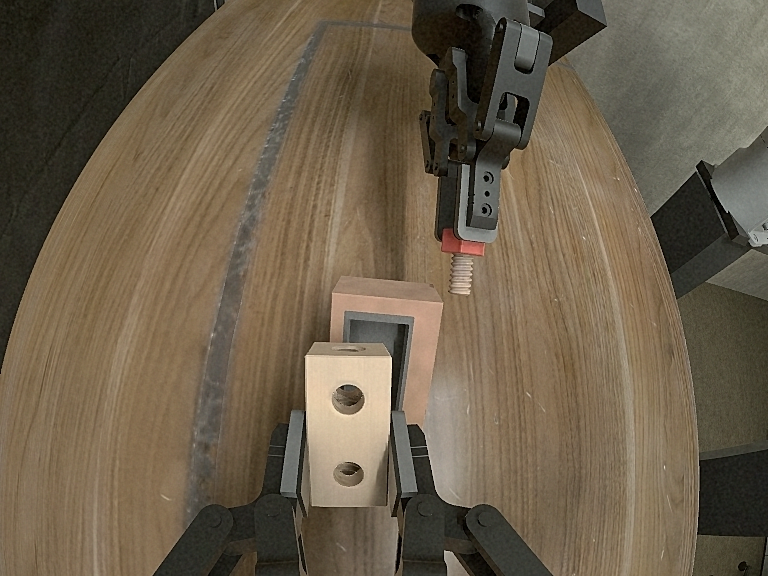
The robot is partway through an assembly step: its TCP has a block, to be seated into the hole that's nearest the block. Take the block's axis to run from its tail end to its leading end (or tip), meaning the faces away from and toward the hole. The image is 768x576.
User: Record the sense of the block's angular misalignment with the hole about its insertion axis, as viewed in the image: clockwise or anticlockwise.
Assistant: anticlockwise

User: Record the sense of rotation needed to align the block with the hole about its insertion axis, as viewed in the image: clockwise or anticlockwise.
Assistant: clockwise

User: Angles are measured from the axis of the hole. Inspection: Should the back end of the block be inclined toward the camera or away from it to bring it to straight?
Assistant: The back end should be inclined 14° away from the camera.

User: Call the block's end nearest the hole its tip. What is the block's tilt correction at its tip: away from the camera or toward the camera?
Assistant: The tip needs 14° toward the camera.

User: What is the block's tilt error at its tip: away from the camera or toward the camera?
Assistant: The tip is off by 14° away from the camera.

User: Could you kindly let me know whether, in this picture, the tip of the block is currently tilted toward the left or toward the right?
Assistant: The tip is tilted toward the left.

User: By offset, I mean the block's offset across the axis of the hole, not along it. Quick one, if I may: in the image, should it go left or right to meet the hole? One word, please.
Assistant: right

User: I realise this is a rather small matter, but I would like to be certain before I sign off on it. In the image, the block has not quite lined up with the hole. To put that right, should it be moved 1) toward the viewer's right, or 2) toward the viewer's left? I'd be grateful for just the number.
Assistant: 1
